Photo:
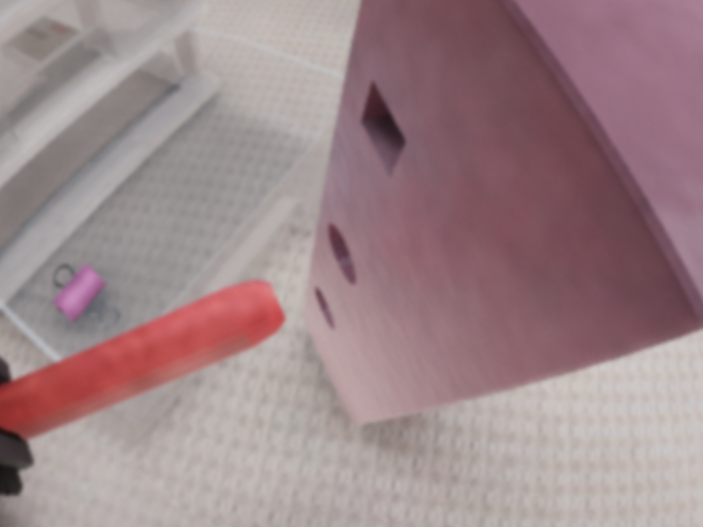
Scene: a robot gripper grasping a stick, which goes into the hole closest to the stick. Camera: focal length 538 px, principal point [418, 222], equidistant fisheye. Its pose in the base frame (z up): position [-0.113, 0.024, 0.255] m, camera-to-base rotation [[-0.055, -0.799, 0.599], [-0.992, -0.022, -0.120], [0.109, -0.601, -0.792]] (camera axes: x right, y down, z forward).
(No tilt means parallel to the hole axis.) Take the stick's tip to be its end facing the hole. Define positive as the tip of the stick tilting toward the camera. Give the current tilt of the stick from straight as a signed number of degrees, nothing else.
5
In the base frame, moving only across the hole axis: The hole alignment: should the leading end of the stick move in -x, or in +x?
+x
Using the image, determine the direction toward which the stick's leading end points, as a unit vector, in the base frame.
[0.42, -0.90, 0.08]
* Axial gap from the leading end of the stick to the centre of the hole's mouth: 18.3 mm
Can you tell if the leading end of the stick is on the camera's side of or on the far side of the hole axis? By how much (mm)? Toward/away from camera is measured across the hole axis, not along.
Can't tell exactly from this view: probably between 12.0 mm to the camera's side and 2.0 mm to the camera's side. I'd look again from closer, or from another side.
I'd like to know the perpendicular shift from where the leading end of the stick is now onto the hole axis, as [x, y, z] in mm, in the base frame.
[5.2, 2.6, -0.7]
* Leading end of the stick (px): [278, 300]
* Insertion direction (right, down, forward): [0.86, -0.34, 0.37]
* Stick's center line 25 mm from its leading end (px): [177, 342]
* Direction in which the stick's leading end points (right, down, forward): [0.88, -0.36, 0.29]
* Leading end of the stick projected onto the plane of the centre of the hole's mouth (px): [352, 271]
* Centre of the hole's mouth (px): [341, 254]
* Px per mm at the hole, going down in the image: 4.2
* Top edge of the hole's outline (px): [329, 223]
